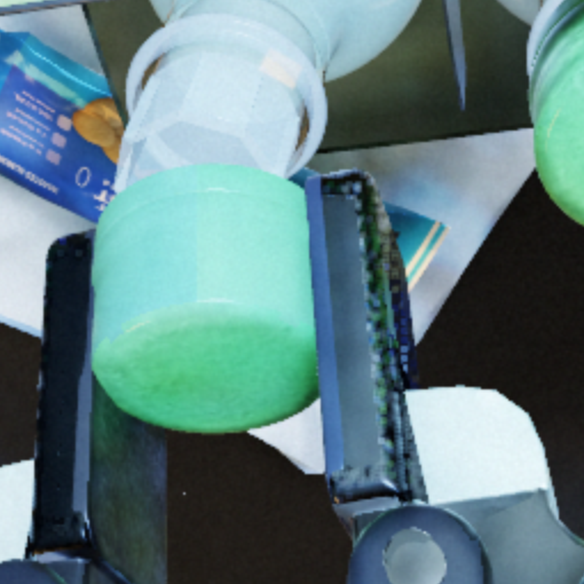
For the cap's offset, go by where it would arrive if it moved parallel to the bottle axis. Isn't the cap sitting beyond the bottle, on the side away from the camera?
No

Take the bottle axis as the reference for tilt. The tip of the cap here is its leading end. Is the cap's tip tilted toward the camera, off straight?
Yes.

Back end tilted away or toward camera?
away

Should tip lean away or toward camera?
away

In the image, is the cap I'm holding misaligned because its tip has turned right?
No

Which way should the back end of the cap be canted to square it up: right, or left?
It should be canted left.

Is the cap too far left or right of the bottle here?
right

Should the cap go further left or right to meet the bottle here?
left

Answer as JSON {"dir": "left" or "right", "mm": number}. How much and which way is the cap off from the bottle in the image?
{"dir": "right", "mm": 3.8}
